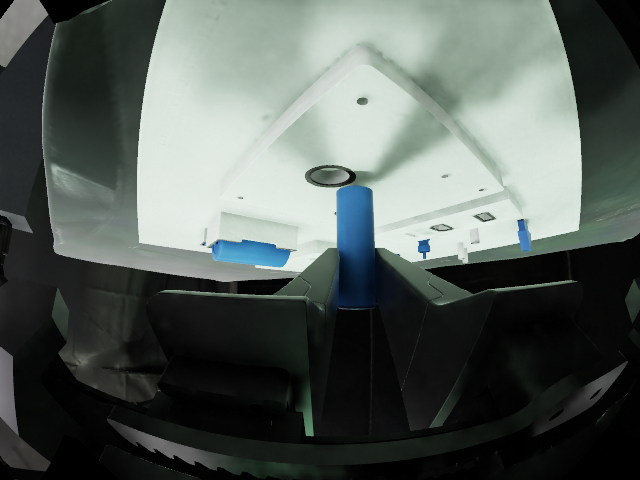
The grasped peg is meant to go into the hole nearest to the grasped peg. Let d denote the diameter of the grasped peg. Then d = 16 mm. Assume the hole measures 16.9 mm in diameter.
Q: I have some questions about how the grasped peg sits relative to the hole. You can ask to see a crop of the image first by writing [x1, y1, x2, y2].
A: [250, 130, 480, 360]
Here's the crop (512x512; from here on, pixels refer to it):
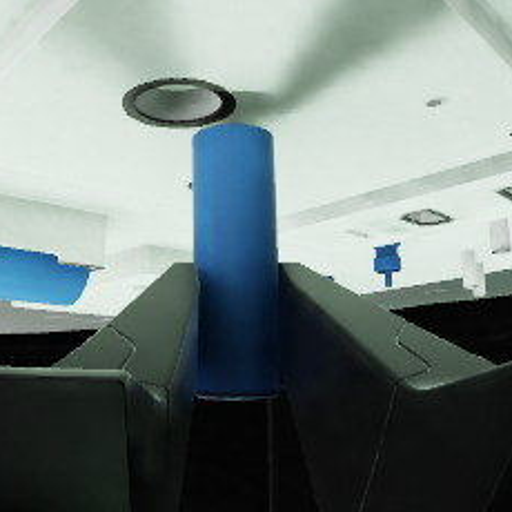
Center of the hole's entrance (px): [177, 105]
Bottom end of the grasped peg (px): [232, 136]
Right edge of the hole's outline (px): [221, 104]
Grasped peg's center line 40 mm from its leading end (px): [236, 345]
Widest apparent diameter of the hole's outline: 88 px
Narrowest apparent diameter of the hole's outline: 39 px
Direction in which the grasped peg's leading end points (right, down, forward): [0.00, -0.99, 0.15]
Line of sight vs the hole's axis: 63.3°
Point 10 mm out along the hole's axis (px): [178, 152]
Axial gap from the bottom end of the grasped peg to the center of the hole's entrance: 0.0061 m
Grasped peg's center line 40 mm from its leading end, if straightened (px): [238, 344]
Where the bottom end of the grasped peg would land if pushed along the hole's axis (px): [231, 108]
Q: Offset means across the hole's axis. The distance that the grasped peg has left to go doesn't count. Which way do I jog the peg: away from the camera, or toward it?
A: toward
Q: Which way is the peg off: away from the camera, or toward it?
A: away
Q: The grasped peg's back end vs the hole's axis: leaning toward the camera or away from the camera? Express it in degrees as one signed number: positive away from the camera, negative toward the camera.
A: 4.8
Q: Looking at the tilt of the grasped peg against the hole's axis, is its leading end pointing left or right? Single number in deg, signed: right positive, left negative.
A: 0.3
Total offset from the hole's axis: 0.0107 m
